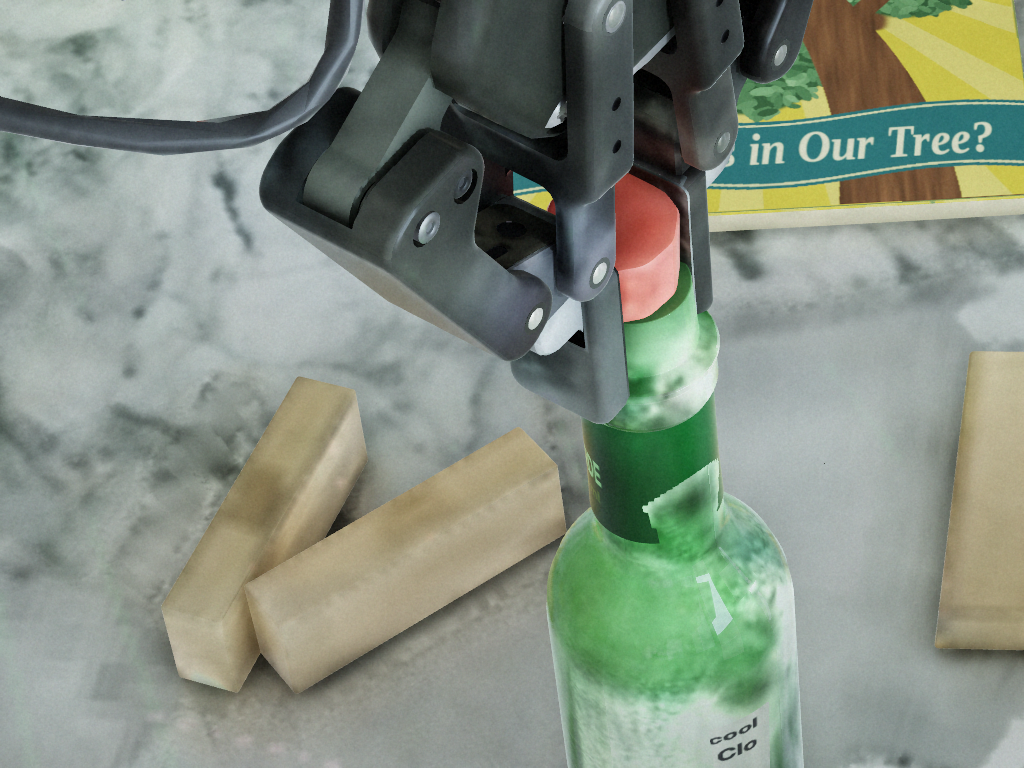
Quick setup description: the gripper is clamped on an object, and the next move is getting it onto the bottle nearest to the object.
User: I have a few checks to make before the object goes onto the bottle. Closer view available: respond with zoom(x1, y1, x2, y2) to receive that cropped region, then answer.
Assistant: zoom(470, 100, 770, 400)
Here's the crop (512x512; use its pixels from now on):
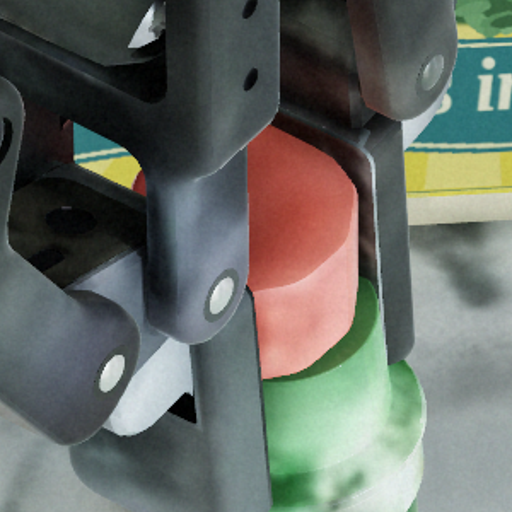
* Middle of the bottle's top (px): [280, 312]
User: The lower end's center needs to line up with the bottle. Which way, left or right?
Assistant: Right
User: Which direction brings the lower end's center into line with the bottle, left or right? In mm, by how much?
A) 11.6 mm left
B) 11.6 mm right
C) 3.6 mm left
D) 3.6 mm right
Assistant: D
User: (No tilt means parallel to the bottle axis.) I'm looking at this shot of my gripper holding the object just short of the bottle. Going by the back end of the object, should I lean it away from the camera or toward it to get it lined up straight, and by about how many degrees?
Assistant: Away from the camera, 4.4°
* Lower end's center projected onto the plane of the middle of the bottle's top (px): [245, 312]
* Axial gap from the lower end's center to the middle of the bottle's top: 2.4 mm
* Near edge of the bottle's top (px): [287, 383]
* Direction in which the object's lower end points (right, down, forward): [0.03, 0.62, 0.78]
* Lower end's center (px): [243, 296]
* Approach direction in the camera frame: [0.10, 0.67, 0.73]
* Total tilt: 5.7°
